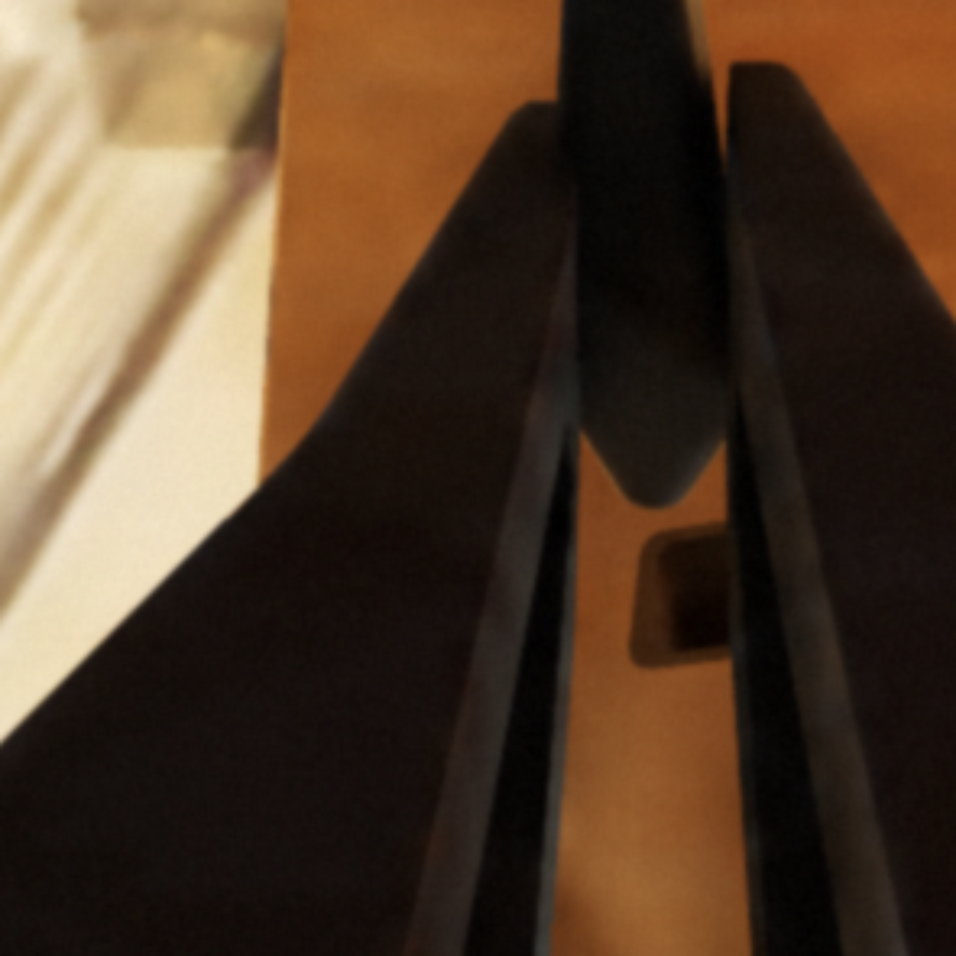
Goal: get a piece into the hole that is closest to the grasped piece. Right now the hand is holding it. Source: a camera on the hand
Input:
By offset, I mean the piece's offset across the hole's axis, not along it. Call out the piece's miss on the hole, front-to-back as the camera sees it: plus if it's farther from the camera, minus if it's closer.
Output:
-4 mm

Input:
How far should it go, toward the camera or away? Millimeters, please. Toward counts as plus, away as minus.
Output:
-4 mm

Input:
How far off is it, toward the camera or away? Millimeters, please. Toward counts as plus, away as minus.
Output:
+4 mm

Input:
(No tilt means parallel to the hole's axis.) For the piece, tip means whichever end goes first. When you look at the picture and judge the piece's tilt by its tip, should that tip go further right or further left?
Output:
The tip should go further right.

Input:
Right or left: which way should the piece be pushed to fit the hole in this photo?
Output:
It should be pushed to the right.

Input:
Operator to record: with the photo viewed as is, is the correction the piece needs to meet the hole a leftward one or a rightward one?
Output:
Rightward
